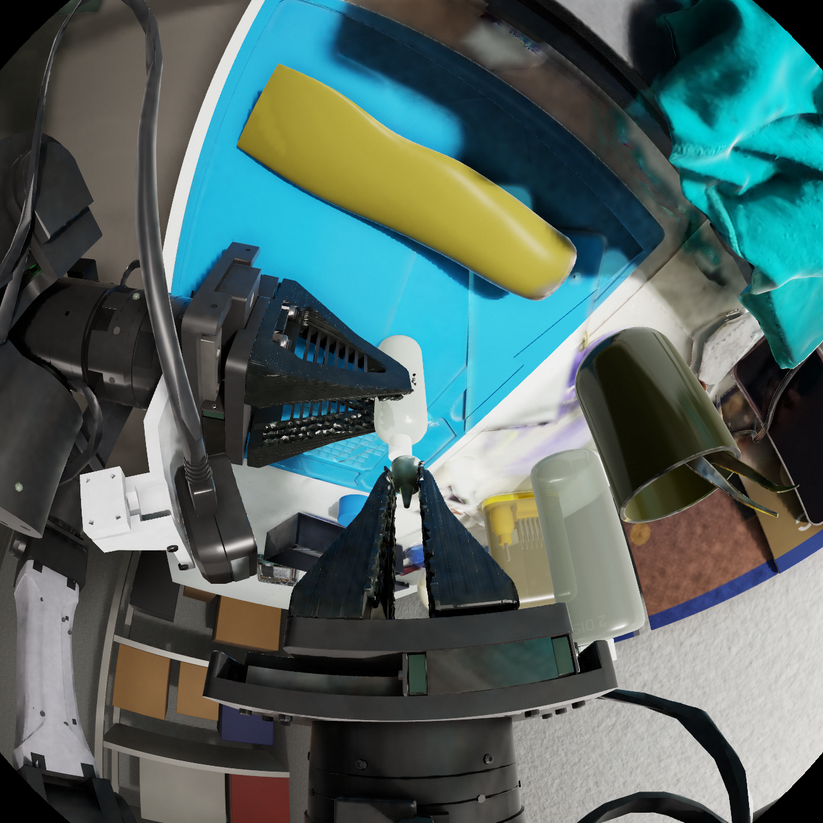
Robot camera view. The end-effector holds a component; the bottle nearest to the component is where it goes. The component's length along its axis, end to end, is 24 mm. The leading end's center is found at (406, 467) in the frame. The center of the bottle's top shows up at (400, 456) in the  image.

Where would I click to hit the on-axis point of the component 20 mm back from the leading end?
(407, 499)
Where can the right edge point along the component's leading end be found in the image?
(423, 466)
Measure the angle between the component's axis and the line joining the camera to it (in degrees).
43°
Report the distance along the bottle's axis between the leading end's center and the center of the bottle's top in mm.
5.3 mm
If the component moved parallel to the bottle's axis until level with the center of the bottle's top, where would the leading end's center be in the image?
(406, 457)
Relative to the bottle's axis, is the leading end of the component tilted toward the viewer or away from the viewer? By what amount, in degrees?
away, 14°
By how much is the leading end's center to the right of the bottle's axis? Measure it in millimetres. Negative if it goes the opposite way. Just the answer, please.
2.8
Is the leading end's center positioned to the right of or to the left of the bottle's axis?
right
